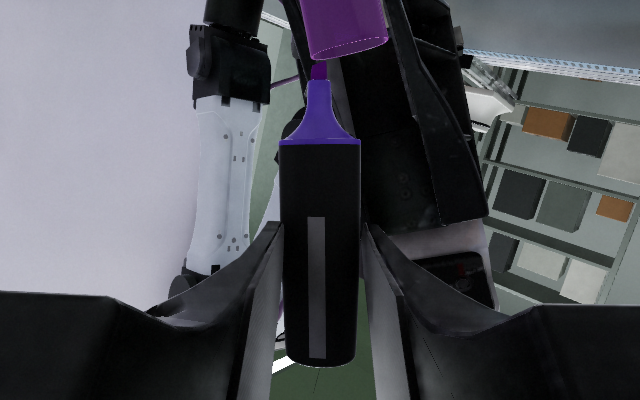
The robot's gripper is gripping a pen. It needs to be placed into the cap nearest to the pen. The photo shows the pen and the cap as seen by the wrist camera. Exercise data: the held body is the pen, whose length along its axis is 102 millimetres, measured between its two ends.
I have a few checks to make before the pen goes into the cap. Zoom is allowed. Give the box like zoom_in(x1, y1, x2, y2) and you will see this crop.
zoom_in(170, 0, 380, 210)
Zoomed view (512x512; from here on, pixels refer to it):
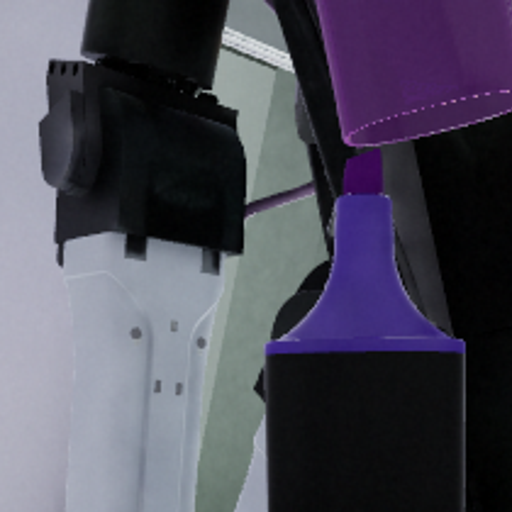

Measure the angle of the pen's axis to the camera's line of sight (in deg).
76°

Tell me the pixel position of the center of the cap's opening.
(437, 119)

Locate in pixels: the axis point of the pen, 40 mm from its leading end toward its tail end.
(365, 445)

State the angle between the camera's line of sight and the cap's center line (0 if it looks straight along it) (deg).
77°

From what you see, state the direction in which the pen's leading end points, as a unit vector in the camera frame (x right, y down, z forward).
[-0.01, -1.00, -0.07]

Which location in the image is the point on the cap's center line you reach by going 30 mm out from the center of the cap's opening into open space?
(481, 330)

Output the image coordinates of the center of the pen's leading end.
(364, 149)

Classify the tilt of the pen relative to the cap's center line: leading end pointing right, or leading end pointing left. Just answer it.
Right

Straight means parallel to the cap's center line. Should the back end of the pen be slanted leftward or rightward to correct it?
It should be slanted rightward.

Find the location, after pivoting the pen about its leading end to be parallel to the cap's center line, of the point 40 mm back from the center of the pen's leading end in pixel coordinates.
(426, 438)

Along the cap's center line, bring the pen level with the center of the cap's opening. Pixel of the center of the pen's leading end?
(359, 127)

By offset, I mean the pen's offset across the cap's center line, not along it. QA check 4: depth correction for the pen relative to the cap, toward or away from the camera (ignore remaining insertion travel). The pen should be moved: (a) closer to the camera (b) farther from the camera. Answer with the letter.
b

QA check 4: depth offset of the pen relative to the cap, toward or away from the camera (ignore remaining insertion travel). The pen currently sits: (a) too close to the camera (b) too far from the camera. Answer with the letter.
a

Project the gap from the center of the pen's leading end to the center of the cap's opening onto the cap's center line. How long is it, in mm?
3.0 mm

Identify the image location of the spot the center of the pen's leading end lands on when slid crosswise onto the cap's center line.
(442, 140)
